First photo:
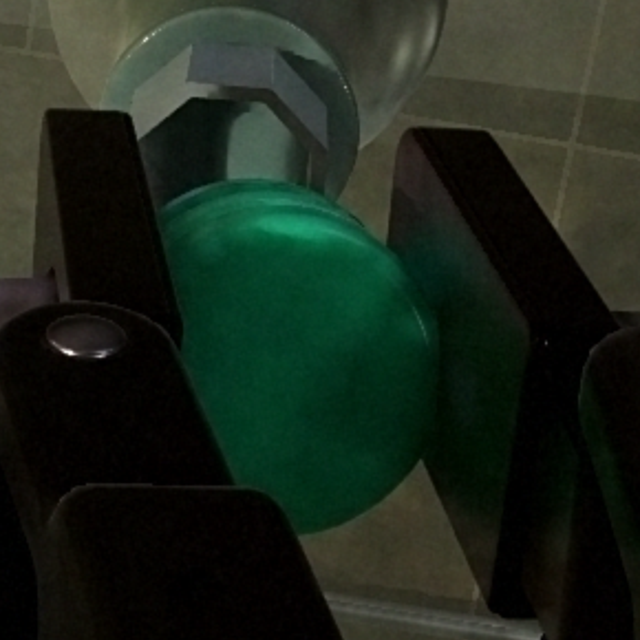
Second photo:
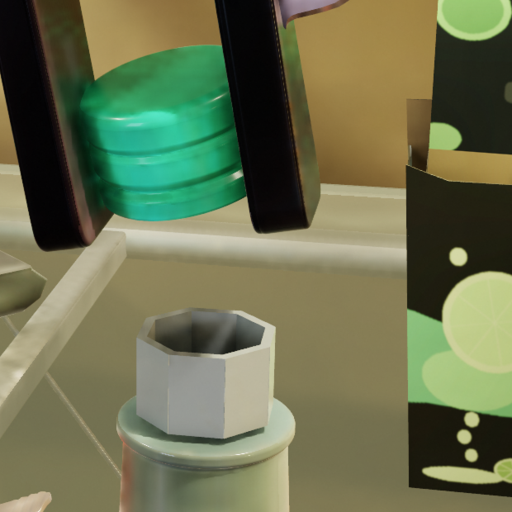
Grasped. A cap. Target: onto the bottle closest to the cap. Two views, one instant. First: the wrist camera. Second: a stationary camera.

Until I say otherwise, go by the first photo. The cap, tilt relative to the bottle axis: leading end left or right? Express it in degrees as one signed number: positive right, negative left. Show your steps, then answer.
Leading end at (247, 327)
10 mm back along its center line: (272, 361)
If it were straight, that would be at (243, 383)
The difference has a component of 26.5 px right
At about 12.91 px/mm, that's 26.5 / 12.91 = 2.1 mm
Its back end leans asin(2.1 / 10) = 12° that way, so its leading end points left
So: -12

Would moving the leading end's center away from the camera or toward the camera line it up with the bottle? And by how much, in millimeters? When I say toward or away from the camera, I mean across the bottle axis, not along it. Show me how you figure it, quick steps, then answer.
The first photo: leading end at (247, 327), bottle at (221, 182)
The second photo: leading end at (189, 178), bottle at (206, 331)
Let g be the gap along the axis, d the offset away from the first photo's camera, and s the offset to the right in the first photo
s ≈ 3.5 mm
In the first photo it looks 11.6 mm out along the axis: 0.37 g + 0.93 d - 0.02 s = 11.6
In the second photo it looks 21.5 mm out along the axis: 0.93 g + 0.36 d + 0.06 s = 21.5
Solving: g = 21.3 mm, d = 4.1 mm
So: toward, 4.1 mm

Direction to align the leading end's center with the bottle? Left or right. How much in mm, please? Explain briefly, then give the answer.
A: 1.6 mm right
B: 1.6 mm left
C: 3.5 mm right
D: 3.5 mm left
Leading end at (247, 327), bottle at (221, 182)
Gap along the axis ≈ 21.2 mm
Pushed straight on, it lands at (254, 227)
Its miss has a component of 37.5 px right
Scale that way ≈ 10.85 px/mm
Offset = 37.5 / 10.85 = 3.5 mm
So: D

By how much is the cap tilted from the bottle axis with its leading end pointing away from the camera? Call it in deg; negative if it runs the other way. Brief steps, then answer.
Leading end at (247, 327)
10 mm back along its center line: (272, 361)
If it were straight, that would be at (243, 383)
The difference has a component of 22.7 px toward the camera
At about 11.63 px/mm, that's 22.7 / 11.63 = 2.0 mm
Its back end leans asin(2.0 / 10) = 12° that way, so its leading end points away from the camera
So: 12
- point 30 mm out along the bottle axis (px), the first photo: (204, 323)
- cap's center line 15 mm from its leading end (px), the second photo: (165, 82)
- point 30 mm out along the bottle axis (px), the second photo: (210, 126)
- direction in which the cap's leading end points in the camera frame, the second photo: [0.25, 0.87, 0.42]
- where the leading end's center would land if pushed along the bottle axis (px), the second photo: (188, 319)
